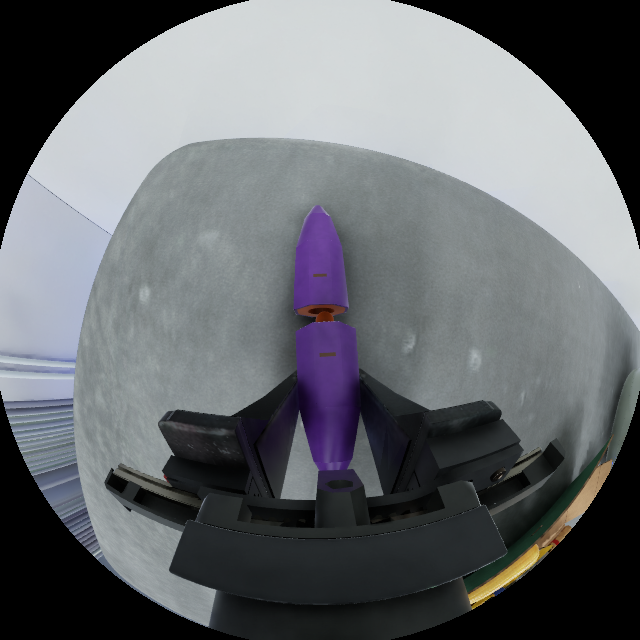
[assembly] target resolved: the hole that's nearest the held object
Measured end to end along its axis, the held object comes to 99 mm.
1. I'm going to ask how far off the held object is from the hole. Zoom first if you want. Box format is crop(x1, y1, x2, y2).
crop(270, 270, 370, 370)
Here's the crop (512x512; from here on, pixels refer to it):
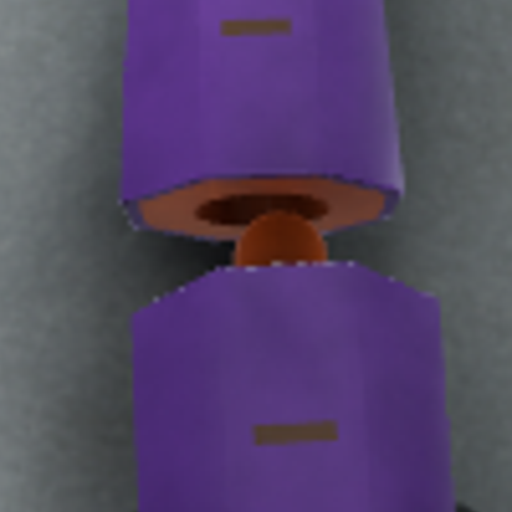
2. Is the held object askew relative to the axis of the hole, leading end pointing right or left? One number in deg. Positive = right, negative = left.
-1
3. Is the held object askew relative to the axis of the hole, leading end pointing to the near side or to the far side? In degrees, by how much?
Far side, 17 degrees
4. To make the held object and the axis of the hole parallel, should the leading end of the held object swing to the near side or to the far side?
Near side
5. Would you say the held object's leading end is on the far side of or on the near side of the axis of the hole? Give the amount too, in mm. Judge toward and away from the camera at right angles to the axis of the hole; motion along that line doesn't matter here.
Can't tell exactly from this view: somewhere between 6 mm to the near side and 6 mm to the far side. A closer look or another angle would help.
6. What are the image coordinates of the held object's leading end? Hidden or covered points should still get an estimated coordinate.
[278, 218]
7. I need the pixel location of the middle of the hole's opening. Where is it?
[262, 210]
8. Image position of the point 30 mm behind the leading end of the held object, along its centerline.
[292, 455]
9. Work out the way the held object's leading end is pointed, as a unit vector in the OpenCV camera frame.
[-0.04, -0.88, 0.47]
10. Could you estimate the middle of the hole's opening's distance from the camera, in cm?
14.5 cm
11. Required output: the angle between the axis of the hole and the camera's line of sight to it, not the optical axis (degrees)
77 degrees
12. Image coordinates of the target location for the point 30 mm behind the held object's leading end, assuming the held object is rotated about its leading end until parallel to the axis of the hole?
[287, 468]
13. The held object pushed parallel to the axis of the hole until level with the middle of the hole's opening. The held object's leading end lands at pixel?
[277, 201]
